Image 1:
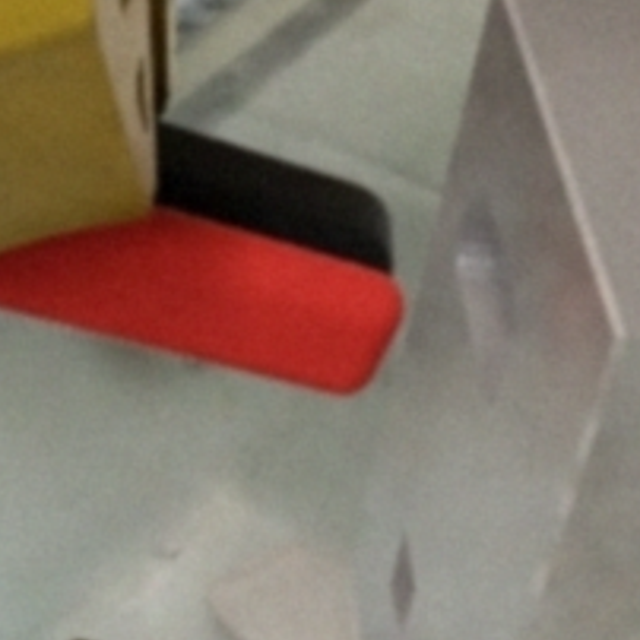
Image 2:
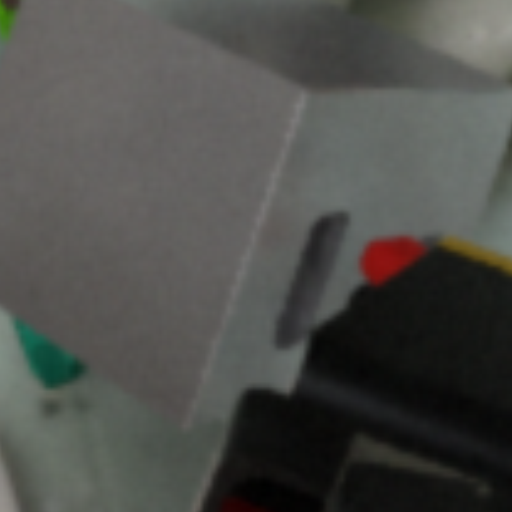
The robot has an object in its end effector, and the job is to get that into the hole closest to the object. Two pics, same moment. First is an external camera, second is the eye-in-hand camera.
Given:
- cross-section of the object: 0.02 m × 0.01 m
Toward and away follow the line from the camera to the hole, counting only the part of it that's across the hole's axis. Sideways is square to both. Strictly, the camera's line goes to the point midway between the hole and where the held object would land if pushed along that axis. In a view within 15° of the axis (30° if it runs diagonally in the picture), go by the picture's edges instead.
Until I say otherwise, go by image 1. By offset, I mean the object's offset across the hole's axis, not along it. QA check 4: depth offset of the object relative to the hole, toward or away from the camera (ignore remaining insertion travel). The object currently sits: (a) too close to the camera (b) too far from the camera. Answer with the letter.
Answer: a

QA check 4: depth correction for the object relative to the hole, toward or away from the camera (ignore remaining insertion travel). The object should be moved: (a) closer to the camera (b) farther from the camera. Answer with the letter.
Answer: b

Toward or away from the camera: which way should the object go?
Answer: Away from the camera

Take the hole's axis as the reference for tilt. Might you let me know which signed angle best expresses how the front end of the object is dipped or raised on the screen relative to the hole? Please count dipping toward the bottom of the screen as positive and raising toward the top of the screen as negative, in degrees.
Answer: +14.7°

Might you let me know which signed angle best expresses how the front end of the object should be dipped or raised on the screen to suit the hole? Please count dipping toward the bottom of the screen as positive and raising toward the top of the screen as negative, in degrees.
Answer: -14.7°

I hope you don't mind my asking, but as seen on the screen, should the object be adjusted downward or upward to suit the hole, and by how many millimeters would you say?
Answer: Upward, 1.1 mm

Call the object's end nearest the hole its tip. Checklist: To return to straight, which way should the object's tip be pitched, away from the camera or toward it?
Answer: The tip should be pitched 2.2° toward the camera.

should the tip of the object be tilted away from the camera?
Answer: no
